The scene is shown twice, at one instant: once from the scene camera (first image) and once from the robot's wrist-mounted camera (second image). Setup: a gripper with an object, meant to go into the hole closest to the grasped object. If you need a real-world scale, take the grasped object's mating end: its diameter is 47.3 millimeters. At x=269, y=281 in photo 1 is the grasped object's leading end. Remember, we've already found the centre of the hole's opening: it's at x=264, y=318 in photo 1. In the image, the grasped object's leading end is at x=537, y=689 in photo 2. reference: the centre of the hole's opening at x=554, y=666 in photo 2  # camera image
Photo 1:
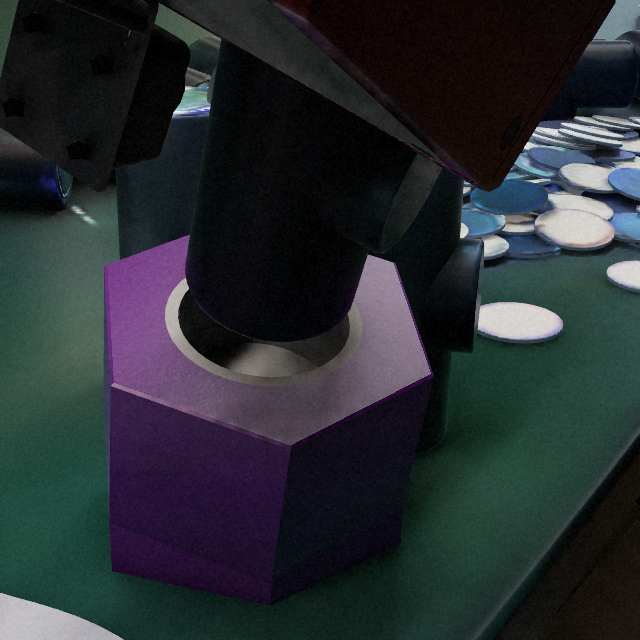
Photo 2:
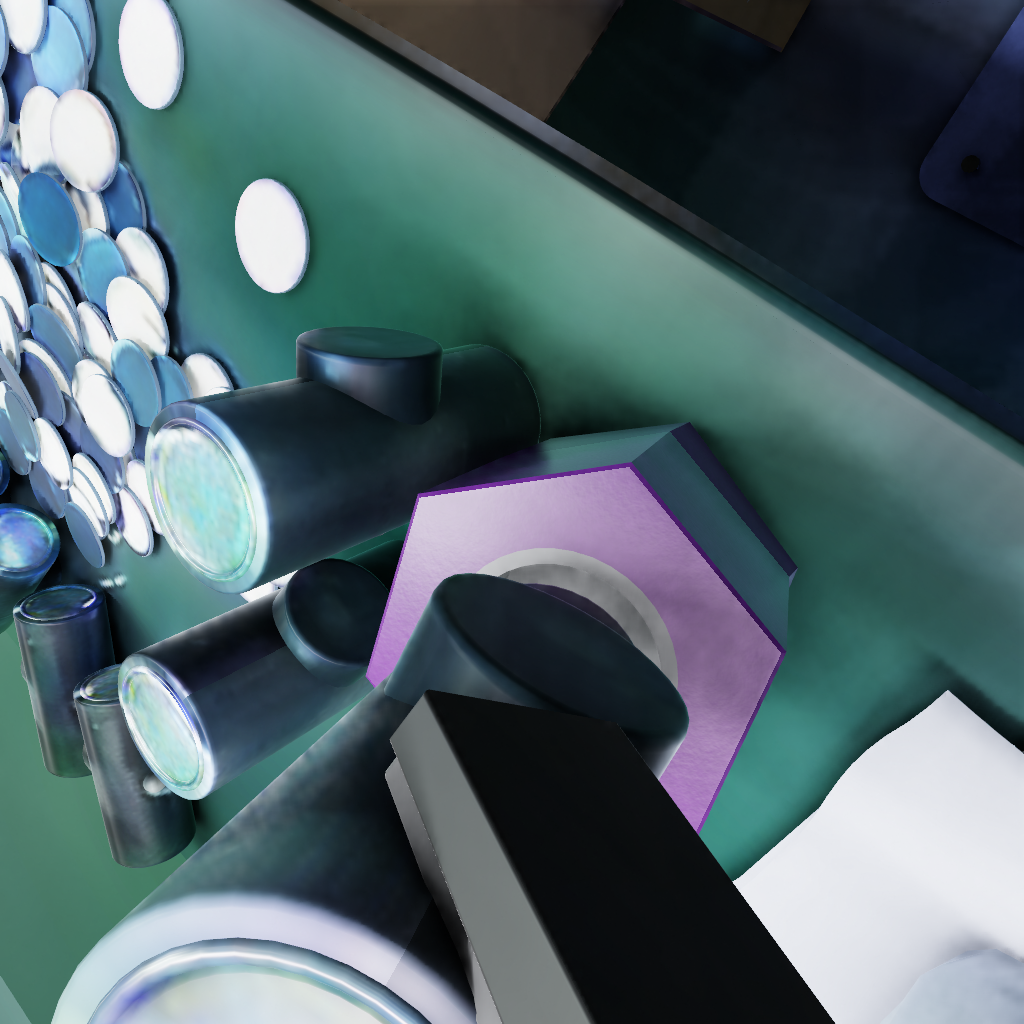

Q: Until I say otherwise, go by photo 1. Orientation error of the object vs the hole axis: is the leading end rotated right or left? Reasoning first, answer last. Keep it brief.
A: Leading end at x=269, y=281
50 mm back along its center line: x=302, y=141
If it were straight, that would be at x=288, y=125
The difference has a component of 16.3 px right
At about 4.02 px/mm, that's 16.3 / 4.02 = 4.1 mm
Its tail end leans asin(4.1 / 50) = 5° that way, so its leading end points left
Final answer: left
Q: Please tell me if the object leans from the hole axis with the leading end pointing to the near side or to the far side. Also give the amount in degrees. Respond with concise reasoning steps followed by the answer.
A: Leading end at x=269, y=281
50 mm back along its center line: x=302, y=141
If it were straight, that would be at x=288, y=125
The difference has a component of 12.1 px to the near side
At about 2.11 px/mm, that's 12.1 / 2.11 = 5.7 mm
Its tail end leans asin(5.7 / 50) = 7° that way, so its leading end points to the far side
Final answer: far side, 7°
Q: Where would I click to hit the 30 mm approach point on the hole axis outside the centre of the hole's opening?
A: x=274, y=232
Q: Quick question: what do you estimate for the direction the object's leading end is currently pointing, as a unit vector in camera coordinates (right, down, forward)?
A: [-0.19, 0.67, 0.72]
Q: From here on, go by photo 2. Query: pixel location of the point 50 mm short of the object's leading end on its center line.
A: x=475, y=805
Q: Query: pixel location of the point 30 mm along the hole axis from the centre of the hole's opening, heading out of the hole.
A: x=511, y=726
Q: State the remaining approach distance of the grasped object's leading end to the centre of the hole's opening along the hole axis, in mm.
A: 13.4 mm
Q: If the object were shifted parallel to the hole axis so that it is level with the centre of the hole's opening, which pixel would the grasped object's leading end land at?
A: x=554, y=665
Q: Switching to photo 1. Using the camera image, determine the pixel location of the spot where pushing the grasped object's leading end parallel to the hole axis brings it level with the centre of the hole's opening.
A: x=265, y=318
